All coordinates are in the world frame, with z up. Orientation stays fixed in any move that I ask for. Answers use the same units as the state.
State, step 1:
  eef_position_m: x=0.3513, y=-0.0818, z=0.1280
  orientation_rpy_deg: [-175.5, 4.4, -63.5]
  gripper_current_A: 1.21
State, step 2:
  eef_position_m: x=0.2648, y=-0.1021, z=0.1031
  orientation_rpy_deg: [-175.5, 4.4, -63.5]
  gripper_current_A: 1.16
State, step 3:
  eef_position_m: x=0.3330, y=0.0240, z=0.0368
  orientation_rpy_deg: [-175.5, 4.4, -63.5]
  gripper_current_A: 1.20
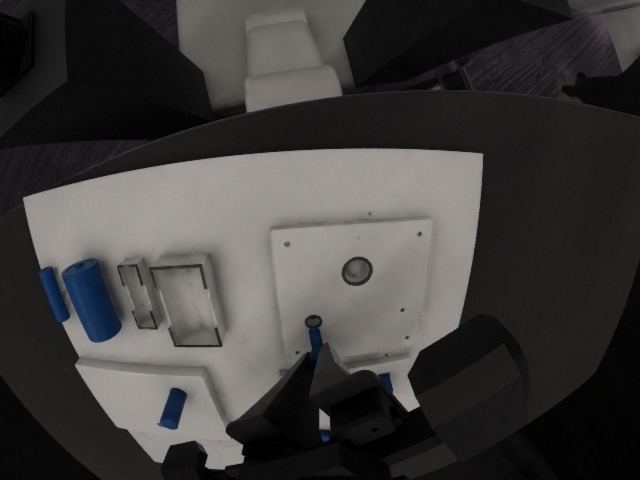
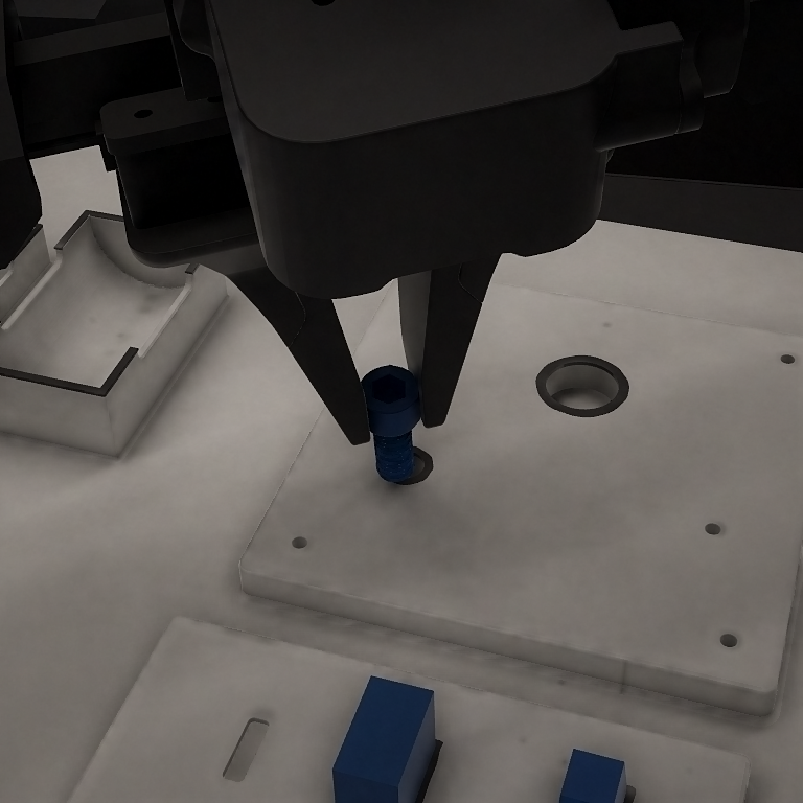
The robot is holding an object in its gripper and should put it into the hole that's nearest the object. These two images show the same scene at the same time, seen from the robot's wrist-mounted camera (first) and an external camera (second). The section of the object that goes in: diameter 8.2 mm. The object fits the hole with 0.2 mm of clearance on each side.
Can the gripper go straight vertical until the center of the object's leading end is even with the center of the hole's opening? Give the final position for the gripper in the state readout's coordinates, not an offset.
x=0.3330, y=0.0240, z=0.0331
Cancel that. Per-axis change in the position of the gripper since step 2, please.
x=0.0682, y=0.1261, z=-0.0663
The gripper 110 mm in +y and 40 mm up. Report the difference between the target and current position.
x=0.0000, y=0.1100, z=0.0400
